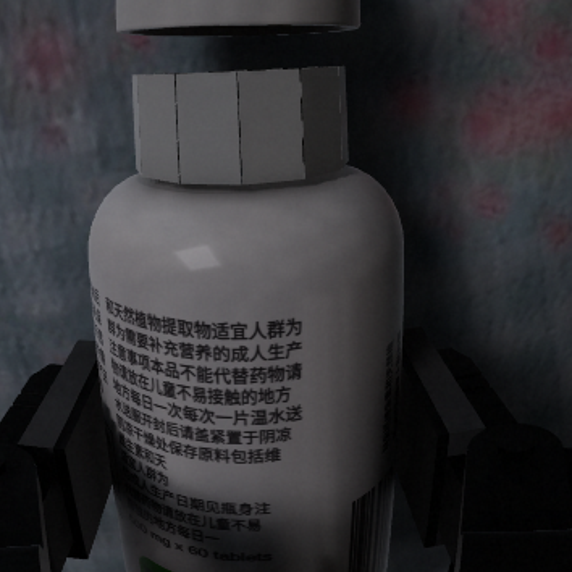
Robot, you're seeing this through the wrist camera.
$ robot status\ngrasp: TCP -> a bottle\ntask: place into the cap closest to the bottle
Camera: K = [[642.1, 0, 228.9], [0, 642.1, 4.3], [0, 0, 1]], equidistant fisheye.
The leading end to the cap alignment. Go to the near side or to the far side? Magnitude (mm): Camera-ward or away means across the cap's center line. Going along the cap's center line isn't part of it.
Unclear from this view: somewhere between 12.0 mm to the near side and 11.0 mm to the far side. A closer look or another angle would help.

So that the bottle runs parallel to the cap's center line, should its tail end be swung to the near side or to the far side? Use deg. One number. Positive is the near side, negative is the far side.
-1

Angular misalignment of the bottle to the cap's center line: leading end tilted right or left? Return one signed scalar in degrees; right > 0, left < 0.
-1

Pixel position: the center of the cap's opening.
(238, 31)

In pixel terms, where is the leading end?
(238, 70)

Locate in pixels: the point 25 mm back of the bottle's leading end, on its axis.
(244, 230)

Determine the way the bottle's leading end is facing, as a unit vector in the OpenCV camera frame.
[-0.04, -0.99, 0.10]

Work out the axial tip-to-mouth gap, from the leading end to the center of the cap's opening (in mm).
6.1

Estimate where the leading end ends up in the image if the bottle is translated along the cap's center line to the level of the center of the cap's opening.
(237, 30)

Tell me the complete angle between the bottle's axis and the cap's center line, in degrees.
1

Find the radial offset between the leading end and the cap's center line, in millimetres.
2.0
